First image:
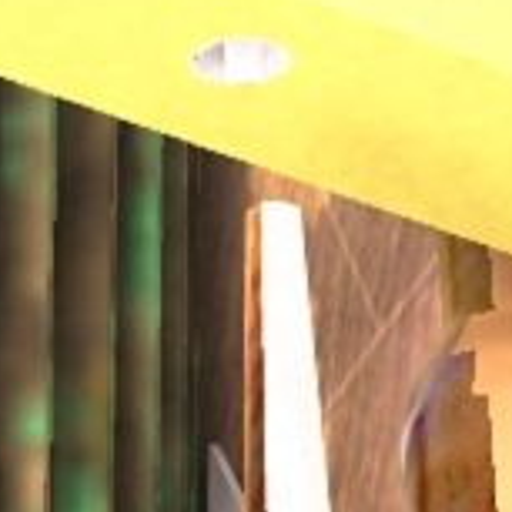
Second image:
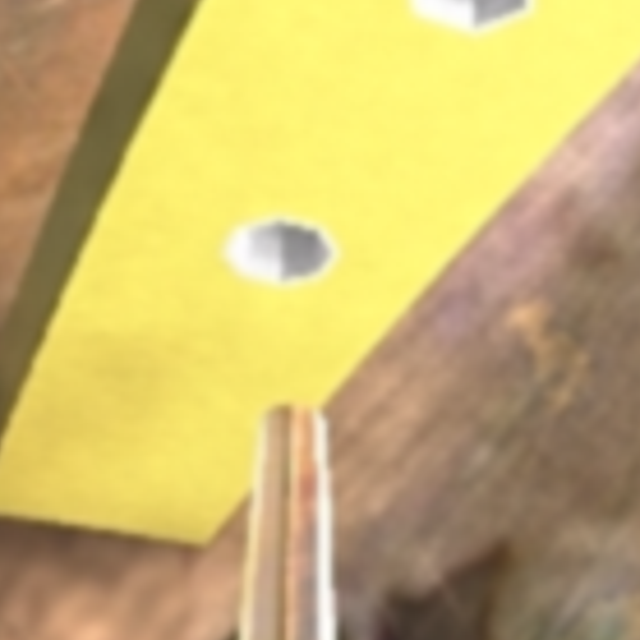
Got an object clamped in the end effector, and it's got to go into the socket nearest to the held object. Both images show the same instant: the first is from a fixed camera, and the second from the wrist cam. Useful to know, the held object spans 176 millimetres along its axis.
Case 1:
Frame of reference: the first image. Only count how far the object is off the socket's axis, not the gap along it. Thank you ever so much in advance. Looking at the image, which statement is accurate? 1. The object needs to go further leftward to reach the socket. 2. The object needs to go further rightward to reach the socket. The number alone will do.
1

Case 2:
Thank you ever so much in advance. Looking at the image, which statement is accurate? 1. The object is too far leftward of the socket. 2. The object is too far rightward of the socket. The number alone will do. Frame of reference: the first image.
2
